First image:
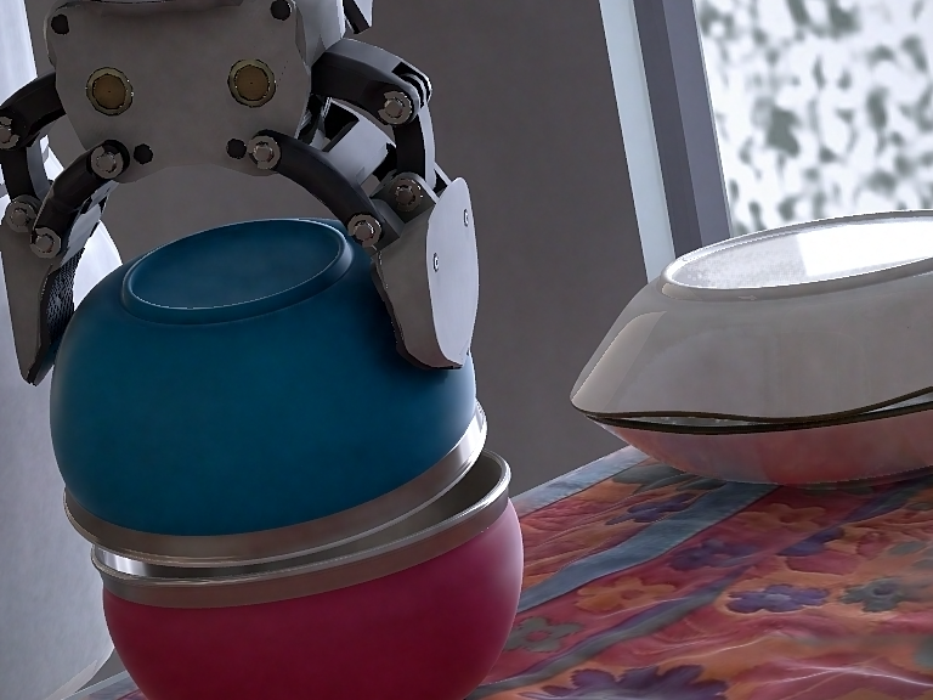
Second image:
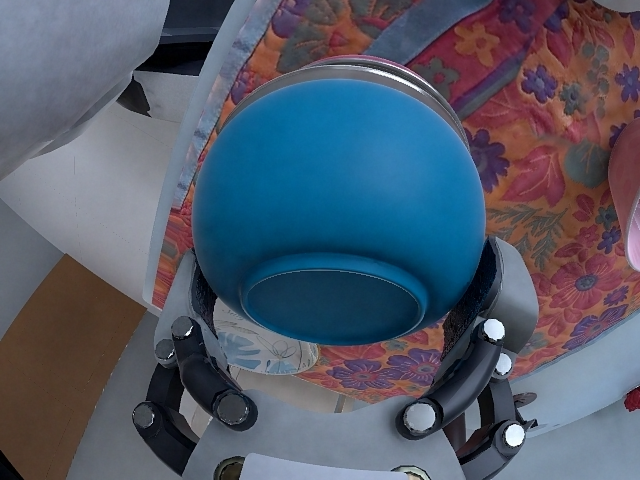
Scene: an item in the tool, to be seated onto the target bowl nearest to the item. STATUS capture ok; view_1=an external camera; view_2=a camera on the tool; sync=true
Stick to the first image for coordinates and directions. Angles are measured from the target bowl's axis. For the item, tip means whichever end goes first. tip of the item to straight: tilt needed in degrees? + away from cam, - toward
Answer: -12°
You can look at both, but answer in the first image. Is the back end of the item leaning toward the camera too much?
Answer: Yes
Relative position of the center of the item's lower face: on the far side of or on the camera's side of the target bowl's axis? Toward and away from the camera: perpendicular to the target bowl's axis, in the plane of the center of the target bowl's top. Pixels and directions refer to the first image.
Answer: Far side
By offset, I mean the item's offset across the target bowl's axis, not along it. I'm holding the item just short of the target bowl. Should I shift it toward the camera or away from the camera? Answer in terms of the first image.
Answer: I should shift it toward the camera.
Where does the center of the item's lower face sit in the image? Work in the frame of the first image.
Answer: (276, 460)
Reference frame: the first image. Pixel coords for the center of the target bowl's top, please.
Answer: (300, 505)
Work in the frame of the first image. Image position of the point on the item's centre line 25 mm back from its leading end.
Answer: (259, 382)
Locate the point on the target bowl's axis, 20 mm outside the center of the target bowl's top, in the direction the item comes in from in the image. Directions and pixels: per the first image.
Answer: (286, 438)
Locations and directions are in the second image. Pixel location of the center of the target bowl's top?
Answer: (352, 181)
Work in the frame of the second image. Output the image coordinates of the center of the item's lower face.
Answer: (340, 192)
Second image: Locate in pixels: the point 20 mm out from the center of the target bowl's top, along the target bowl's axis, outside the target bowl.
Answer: (349, 202)
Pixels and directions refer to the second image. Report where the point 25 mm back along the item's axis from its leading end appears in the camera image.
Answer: (337, 234)
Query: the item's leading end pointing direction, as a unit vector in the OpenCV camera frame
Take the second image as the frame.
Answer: [0.09, -0.78, 0.62]
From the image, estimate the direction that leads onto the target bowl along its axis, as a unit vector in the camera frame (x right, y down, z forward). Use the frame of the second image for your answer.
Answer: [0.16, -0.64, 0.75]
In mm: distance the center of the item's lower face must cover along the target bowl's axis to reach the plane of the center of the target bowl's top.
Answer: 13.8 mm
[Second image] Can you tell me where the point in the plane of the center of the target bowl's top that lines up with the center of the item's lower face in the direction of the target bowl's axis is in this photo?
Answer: (343, 178)
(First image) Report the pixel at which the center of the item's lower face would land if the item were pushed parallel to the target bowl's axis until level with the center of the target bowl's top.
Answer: (285, 506)
